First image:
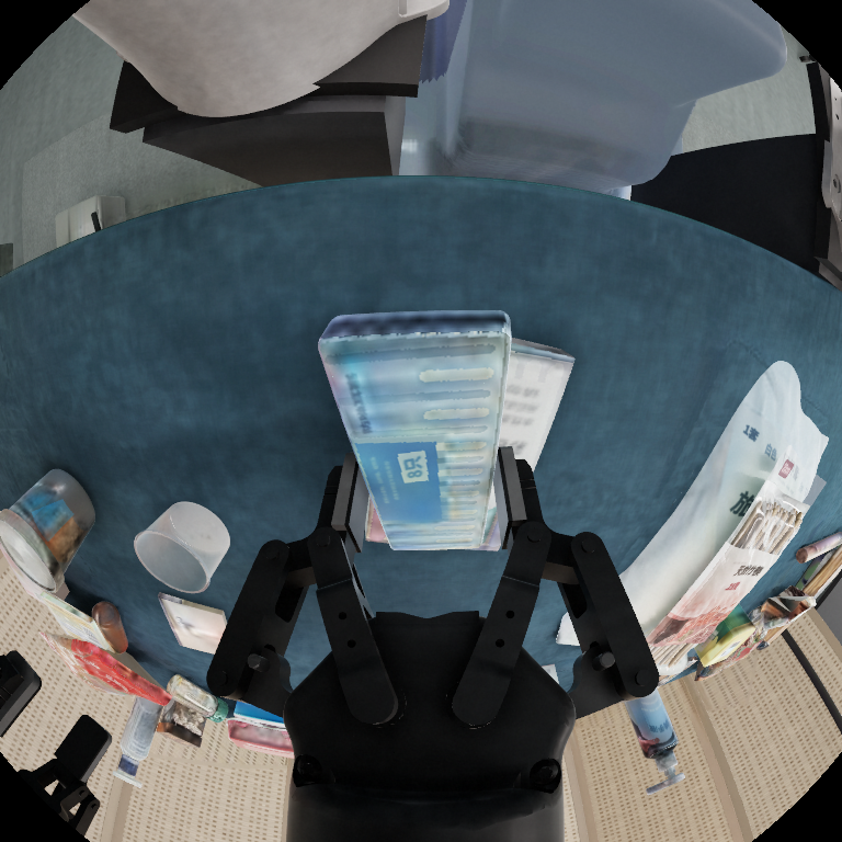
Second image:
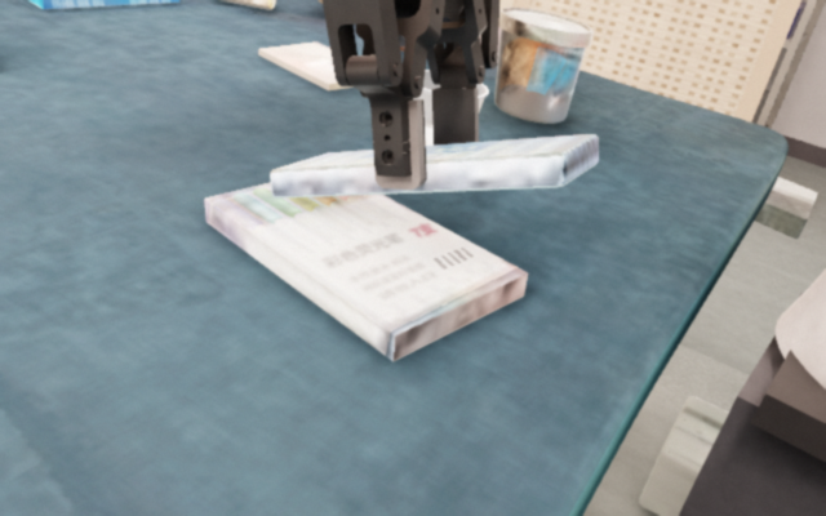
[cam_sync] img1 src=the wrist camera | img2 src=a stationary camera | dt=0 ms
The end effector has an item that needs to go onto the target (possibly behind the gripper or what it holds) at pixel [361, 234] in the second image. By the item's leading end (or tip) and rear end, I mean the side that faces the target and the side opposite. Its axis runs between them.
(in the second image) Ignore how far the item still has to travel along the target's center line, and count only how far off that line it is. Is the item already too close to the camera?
No

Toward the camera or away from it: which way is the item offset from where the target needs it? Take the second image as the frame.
Away

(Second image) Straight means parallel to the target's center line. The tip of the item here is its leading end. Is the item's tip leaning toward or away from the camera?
It's leaning toward the camera.

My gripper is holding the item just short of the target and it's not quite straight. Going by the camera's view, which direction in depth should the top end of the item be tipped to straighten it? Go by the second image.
Toward the camera

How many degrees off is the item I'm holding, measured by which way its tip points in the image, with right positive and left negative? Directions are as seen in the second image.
18°

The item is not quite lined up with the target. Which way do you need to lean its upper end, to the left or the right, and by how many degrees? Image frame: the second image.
To the right, 18°

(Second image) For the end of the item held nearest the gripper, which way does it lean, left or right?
left

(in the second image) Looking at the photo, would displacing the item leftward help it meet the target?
Yes
